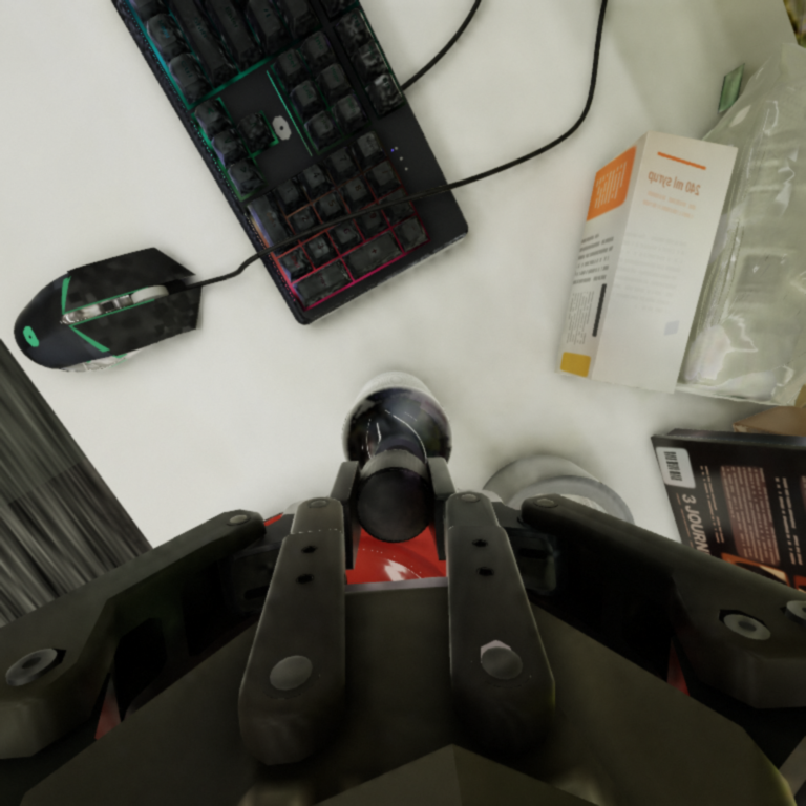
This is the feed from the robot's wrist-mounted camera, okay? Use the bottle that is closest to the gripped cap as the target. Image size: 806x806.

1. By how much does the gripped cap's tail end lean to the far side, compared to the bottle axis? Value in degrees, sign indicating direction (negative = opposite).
-1

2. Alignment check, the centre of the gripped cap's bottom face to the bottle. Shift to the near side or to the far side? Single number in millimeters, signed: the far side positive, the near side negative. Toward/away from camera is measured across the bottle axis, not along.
0

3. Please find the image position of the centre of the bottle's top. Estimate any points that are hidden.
[398, 463]

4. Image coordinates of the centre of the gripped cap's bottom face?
[394, 484]

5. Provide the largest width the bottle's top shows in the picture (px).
51 px

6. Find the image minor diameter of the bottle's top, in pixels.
49 px

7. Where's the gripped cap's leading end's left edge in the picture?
[358, 486]

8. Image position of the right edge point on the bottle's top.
[424, 462]

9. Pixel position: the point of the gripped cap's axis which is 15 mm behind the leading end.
[395, 499]

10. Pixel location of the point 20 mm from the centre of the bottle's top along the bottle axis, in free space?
[399, 479]

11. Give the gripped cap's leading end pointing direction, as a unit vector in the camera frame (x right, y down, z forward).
[-0.03, -0.14, 0.99]

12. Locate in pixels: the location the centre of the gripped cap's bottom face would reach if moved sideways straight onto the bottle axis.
[399, 483]

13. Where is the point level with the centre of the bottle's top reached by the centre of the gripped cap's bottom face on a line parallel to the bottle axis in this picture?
[394, 464]
